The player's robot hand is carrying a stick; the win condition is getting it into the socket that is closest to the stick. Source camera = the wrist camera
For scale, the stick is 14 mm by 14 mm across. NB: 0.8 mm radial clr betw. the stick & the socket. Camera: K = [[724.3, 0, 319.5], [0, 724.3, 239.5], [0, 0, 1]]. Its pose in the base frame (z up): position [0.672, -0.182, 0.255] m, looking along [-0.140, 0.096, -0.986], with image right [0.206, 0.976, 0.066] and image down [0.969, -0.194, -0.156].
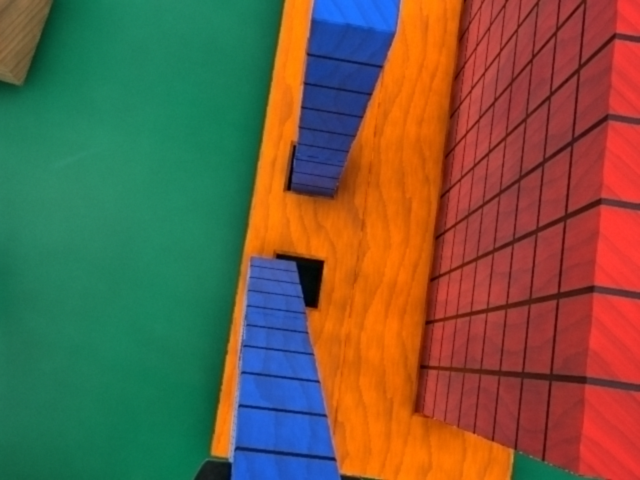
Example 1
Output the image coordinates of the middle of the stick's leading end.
(270, 280)
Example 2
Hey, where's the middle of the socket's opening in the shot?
(297, 280)
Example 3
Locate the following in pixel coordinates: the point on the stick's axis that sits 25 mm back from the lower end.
(270, 302)
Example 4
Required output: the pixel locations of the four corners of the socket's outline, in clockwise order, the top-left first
(275, 251), (326, 258), (319, 310), (267, 302)
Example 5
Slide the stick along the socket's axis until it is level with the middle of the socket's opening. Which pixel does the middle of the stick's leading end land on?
(270, 282)
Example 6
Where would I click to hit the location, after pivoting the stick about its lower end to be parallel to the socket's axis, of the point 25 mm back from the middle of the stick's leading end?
(269, 271)
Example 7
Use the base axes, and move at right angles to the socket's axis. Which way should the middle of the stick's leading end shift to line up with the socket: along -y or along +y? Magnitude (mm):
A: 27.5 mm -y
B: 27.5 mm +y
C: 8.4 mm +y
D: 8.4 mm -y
C
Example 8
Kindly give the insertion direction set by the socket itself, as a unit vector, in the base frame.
[0.00, 0.00, -1.00]
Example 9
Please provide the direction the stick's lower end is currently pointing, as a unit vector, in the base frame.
[-0.33, 0.05, -0.94]
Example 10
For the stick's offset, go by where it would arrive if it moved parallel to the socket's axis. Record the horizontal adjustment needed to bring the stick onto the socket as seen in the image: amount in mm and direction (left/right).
8.5 mm right
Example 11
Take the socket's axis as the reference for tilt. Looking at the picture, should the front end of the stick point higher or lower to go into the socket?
lower
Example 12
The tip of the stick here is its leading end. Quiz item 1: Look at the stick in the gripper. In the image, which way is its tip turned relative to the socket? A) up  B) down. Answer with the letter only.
A
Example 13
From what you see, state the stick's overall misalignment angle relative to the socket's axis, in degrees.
20
